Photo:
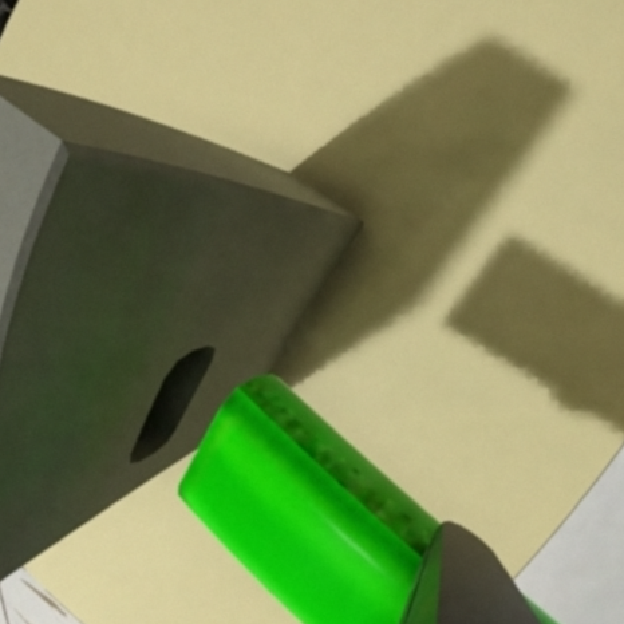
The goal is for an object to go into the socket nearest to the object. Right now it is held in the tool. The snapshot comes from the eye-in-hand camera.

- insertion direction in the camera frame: [-0.80, -0.60, 0.05]
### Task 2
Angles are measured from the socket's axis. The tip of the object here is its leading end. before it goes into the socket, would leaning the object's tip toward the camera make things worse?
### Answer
no
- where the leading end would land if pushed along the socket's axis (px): (156, 378)
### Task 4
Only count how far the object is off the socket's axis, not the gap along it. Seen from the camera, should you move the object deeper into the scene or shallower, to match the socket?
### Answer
Deeper
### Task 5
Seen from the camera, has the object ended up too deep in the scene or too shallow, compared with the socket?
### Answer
Too shallow
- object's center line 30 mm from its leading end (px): (383, 586)
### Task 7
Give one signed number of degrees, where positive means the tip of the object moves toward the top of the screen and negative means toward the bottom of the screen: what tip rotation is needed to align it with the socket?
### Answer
-6
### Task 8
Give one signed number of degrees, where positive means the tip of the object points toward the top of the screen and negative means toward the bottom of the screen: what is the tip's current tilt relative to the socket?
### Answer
6
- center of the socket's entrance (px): (171, 406)
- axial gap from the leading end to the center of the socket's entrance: 14.2 mm
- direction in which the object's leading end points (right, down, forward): [-0.74, -0.64, 0.22]
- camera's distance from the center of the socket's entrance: 8.8 cm
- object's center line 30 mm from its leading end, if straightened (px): (394, 565)
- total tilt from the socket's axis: 10 deg
